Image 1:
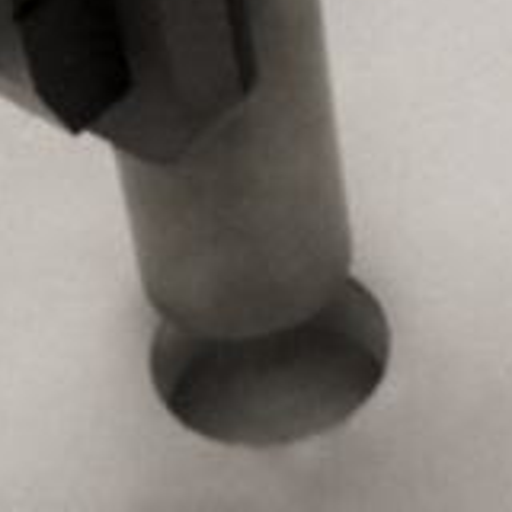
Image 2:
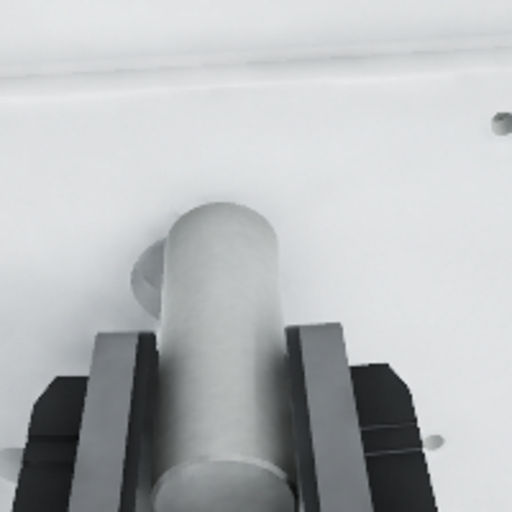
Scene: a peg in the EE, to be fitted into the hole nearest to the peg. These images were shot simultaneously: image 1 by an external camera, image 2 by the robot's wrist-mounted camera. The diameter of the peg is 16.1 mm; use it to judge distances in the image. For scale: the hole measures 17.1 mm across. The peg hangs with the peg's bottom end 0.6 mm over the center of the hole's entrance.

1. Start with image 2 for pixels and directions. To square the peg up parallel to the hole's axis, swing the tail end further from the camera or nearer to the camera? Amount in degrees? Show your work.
If it were straight, the peg would be seen about 36° from end-on
It's seen about 35° from end-on
Its tail end leans 36 - 35 = 1° nearer to the camera, so its leading end points further from the camera
Answer: 1 degree further
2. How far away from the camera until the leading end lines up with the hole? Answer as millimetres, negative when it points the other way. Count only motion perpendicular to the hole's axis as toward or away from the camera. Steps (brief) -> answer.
Image 2: leading end at (222, 247), hole at (190, 283)
Image 1: leading end at (247, 260), hole at (270, 347)
Let g be the gap along the axis, d the offset away from image 2's camera, and s the offset to the right in image 2
s ≈ 4.6 mm
In image 2 it looks -5.1 mm out along the axis: 0.61 g + 0.79 d - 0.02 s = -5.1
In image 1 it looks 6.5 mm out along the axis: 0.67 g - 0.57 d + 0.47 s = 6.5
Solving: g = 0.7 mm, d = -6.8 mm
Answer: 6.8
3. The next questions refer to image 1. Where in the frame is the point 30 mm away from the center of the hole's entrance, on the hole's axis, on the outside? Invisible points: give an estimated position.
(225, 29)
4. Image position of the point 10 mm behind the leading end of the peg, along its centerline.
(230, 163)
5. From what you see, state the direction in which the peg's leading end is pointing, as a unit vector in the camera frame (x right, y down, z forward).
[0.08, 0.83, 0.55]
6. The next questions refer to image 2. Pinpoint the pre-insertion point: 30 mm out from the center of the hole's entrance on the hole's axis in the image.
(189, 428)
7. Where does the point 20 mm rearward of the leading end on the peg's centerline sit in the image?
(222, 336)
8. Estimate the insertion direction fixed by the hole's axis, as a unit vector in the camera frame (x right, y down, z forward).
[-0.06, -0.43, 0.90]
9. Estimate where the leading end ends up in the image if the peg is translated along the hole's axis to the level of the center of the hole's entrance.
(222, 245)
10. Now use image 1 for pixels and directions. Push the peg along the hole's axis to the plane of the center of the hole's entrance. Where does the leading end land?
(247, 265)
